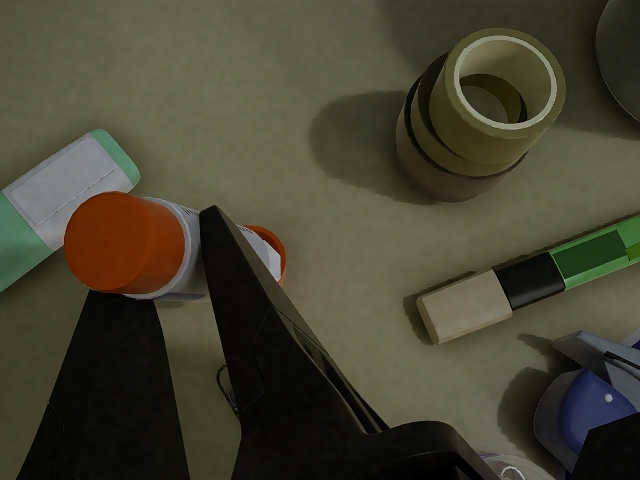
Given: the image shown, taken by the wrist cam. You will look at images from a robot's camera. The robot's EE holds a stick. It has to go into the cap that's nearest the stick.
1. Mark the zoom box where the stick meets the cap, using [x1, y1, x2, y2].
[160, 150, 360, 350]
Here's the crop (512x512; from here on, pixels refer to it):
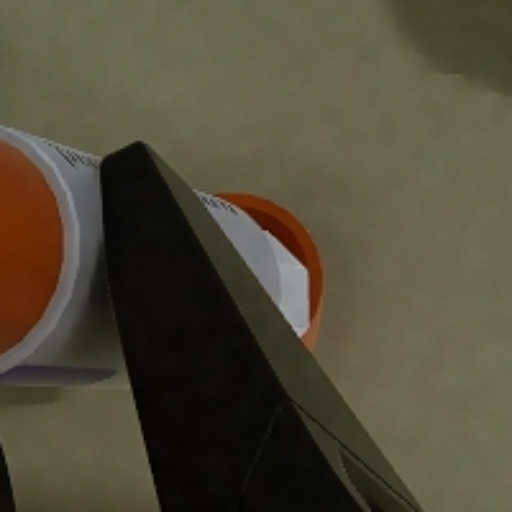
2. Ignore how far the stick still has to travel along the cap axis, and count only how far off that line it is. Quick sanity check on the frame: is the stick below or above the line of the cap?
Below
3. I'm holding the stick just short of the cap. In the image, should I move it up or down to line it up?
up
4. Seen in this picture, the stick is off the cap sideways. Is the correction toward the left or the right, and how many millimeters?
Toward the left, 1 mm
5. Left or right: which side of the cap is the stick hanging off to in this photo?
right
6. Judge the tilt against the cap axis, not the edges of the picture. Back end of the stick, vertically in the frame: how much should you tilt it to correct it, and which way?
10°, up
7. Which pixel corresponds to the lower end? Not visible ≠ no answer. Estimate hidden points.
[242, 301]
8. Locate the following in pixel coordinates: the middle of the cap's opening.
[231, 279]
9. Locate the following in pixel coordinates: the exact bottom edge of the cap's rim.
[229, 356]
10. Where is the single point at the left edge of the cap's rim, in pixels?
[151, 278]
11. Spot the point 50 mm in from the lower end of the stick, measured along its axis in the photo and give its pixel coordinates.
[42, 265]
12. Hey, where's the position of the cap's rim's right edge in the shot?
[310, 281]
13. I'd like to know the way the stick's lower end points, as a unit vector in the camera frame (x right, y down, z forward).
[0.25, 0.10, 0.96]
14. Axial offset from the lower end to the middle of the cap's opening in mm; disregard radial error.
Can't tell exactly from nearly end-on: roughly 0 to 21 mm. A look from the side would help.
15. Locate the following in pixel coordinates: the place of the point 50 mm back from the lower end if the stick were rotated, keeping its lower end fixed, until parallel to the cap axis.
[229, 159]
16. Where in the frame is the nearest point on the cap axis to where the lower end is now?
[230, 266]
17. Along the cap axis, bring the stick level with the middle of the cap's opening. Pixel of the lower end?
[243, 313]
